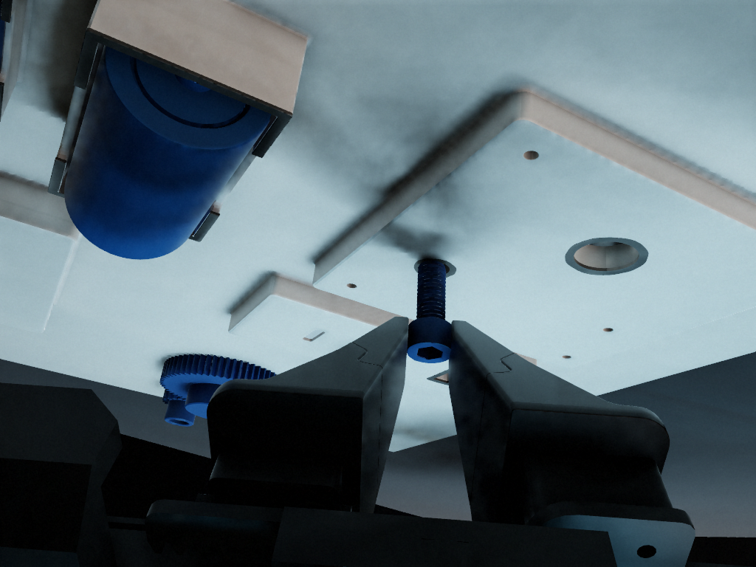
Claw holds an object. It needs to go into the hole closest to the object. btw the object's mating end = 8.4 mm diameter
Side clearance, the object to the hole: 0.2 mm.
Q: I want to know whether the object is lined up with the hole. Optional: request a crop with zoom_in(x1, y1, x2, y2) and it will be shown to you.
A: zoom_in(360, 210, 510, 360)
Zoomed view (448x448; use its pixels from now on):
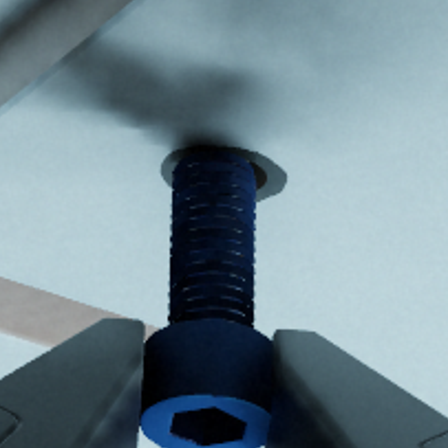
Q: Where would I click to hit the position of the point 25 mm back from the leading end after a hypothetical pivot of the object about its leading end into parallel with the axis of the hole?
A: [192, 410]
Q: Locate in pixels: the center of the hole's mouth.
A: [223, 175]
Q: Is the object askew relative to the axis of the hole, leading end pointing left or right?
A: left
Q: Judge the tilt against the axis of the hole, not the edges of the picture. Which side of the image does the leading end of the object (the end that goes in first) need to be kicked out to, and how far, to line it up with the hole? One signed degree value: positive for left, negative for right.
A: -3°
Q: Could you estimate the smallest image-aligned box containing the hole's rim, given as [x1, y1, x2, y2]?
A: [179, 154, 267, 194]
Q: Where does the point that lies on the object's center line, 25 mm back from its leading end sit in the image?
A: [207, 398]
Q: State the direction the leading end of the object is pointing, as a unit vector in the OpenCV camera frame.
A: [0.06, -0.84, 0.53]
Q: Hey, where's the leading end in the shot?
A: [214, 173]
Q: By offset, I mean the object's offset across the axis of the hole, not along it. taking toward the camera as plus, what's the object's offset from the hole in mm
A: +3.8 mm
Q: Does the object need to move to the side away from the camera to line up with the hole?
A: Yes
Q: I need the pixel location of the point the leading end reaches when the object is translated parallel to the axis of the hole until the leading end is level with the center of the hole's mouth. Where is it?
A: [216, 157]
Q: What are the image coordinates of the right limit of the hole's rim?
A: [267, 179]
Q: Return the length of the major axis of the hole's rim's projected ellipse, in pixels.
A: 88 px
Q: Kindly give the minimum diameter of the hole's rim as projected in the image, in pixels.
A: 39 px
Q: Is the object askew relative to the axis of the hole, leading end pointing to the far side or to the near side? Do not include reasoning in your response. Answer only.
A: far side
